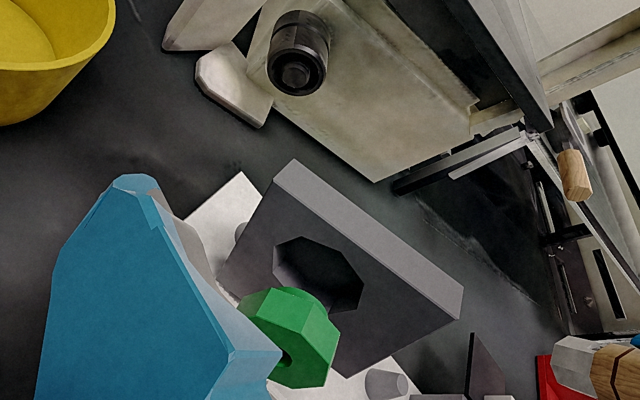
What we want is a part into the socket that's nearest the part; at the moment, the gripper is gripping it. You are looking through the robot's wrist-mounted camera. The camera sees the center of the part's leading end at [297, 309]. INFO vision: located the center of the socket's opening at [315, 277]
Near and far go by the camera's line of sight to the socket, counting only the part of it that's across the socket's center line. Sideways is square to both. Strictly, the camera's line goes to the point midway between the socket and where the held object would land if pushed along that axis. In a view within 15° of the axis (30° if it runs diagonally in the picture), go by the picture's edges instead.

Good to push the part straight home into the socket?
No. Tilt the part's back end 4° left, pivoting on its leading end. Then slide it straight in.
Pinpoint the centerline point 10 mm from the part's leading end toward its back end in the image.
[288, 328]
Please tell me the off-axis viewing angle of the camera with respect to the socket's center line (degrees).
52
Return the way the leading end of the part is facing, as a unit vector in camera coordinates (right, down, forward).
[0.33, -0.55, 0.77]
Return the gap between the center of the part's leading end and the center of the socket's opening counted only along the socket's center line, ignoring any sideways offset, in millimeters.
19.8
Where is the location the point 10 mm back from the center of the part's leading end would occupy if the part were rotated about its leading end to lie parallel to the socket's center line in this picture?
[286, 327]
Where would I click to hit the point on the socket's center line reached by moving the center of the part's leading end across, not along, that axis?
[296, 309]
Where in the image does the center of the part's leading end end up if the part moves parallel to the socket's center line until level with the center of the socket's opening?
[316, 277]
